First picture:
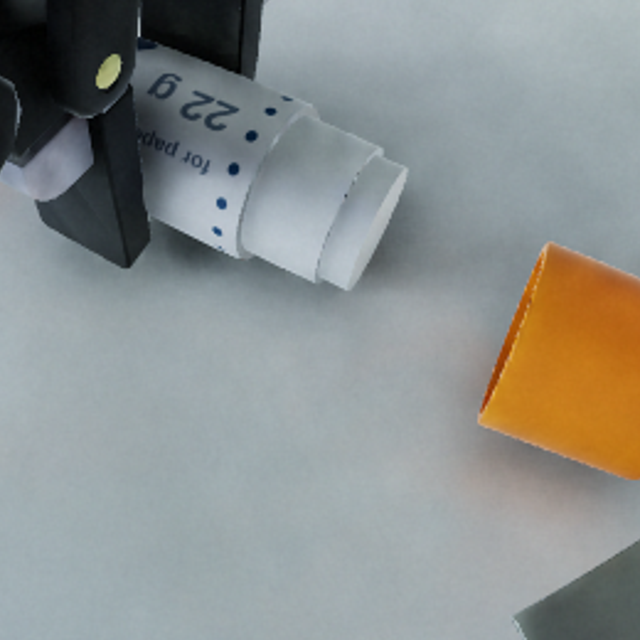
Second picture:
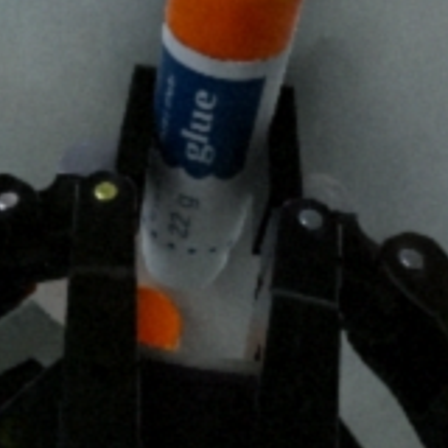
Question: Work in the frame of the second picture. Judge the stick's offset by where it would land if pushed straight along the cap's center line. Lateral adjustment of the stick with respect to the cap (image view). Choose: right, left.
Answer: Left
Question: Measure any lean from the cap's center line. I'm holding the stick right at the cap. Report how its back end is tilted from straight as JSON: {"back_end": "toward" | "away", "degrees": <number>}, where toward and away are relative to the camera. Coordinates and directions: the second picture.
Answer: {"back_end": "toward", "degrees": 8}
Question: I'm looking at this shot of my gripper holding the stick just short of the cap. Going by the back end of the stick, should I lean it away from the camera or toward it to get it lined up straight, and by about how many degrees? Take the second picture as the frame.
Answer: Away from the camera, 8°
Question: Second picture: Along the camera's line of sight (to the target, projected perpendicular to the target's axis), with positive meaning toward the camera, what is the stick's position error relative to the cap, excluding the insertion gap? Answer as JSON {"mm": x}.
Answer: {"mm": -2.6}
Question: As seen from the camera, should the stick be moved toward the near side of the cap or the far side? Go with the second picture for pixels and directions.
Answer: near
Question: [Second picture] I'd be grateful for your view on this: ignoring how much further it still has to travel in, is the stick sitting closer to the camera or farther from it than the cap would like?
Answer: farther
